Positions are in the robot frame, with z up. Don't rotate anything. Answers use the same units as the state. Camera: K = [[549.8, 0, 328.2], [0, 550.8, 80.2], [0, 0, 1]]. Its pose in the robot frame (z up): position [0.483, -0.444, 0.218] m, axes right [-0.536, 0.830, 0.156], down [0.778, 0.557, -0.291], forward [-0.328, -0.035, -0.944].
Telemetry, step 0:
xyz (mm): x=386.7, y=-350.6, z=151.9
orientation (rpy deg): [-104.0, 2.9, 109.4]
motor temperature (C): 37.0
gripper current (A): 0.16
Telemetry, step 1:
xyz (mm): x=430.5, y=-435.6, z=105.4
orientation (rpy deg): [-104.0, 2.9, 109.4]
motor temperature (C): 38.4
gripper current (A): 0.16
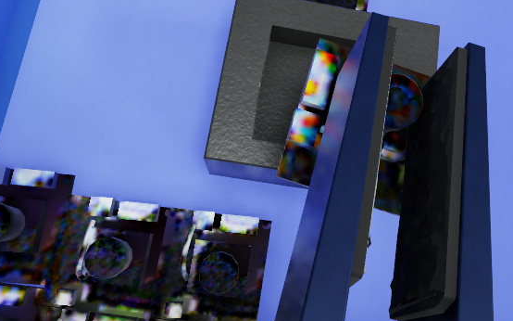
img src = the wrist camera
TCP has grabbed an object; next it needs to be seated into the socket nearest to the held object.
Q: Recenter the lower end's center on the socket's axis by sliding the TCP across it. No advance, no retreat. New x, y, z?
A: x=416.5, y=-452.6, z=105.4

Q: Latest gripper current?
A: 0.16 A
